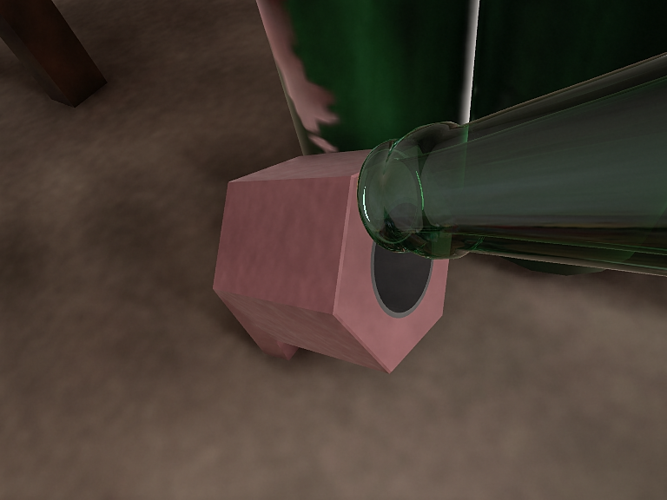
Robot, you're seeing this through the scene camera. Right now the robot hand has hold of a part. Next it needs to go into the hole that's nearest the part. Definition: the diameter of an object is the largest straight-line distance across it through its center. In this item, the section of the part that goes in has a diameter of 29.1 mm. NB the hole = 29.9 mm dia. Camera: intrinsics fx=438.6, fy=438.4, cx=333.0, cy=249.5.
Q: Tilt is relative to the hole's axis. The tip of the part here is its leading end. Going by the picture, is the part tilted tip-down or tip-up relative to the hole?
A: tip-down
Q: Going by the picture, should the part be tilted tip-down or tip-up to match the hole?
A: tip-up
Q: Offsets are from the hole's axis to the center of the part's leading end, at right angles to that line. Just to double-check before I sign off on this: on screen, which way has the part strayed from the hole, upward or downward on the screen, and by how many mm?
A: Upward, 15 mm
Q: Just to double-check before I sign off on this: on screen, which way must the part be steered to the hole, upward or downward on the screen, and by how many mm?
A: Downward, 15 mm
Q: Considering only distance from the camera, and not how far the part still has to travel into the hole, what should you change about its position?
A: Move it farther from the camera
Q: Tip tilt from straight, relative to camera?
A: 8° away from the camera.
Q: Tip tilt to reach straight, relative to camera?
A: 8° toward the camera.
